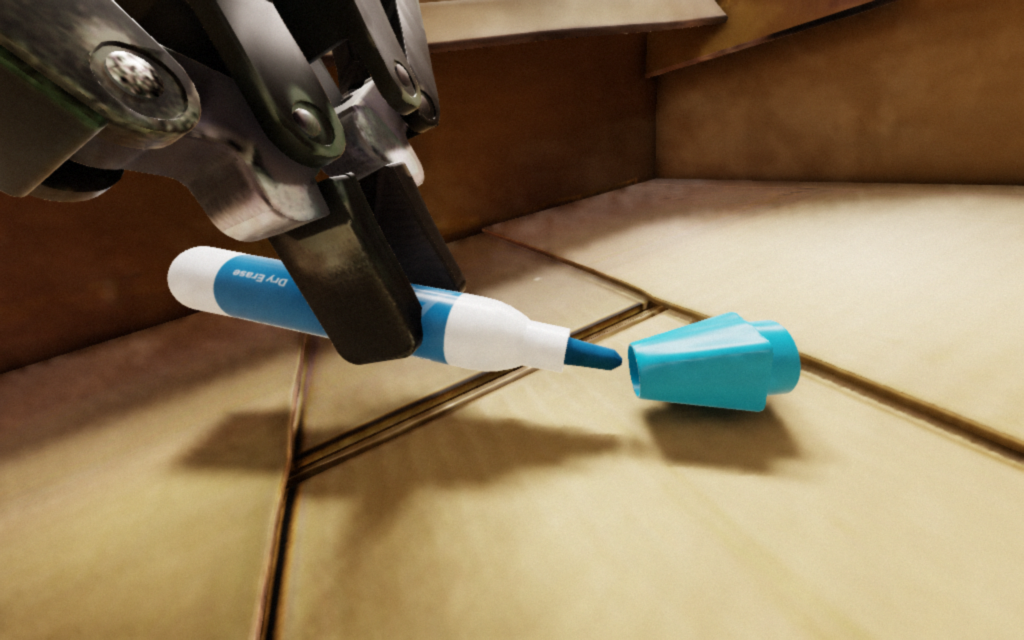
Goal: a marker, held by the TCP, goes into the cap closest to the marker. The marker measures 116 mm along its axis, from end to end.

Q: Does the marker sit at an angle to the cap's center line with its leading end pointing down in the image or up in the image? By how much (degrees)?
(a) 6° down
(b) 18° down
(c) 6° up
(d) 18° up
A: b
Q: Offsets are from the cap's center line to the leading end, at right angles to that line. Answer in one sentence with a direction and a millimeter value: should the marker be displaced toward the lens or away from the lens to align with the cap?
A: It should be displaced 2.0 mm away from the lens.
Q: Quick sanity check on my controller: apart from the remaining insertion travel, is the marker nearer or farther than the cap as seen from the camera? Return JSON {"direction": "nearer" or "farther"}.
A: {"direction": "nearer"}
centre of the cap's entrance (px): (633, 370)
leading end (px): (621, 361)
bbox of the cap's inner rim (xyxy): [628, 345, 639, 396]
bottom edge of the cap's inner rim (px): (637, 396)
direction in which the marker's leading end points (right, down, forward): [0.96, 0.18, -0.21]
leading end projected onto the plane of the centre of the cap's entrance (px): (633, 360)
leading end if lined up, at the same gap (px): (622, 371)
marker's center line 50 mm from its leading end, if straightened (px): (405, 384)
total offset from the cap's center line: 2.9 mm
